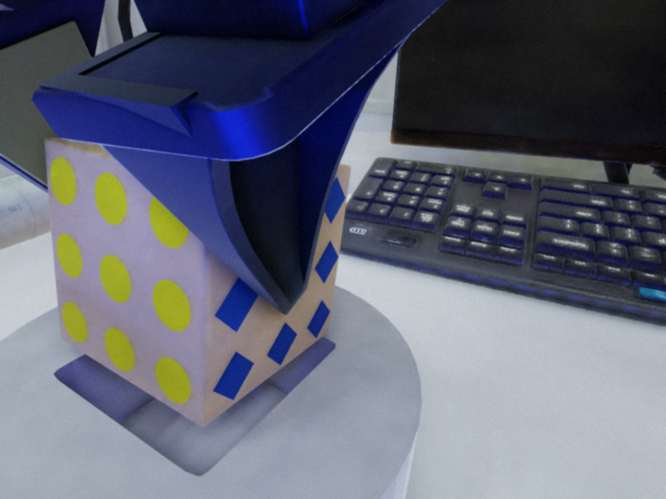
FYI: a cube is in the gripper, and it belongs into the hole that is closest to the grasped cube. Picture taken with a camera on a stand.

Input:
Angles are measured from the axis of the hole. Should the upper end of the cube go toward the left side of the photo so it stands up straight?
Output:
Yes

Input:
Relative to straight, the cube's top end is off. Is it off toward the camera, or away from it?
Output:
away

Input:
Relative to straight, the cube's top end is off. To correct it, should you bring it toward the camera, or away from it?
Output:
toward

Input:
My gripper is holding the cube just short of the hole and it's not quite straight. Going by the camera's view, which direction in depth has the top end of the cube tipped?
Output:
Away from the camera

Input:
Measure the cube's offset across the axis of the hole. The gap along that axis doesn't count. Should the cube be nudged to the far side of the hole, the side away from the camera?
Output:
No
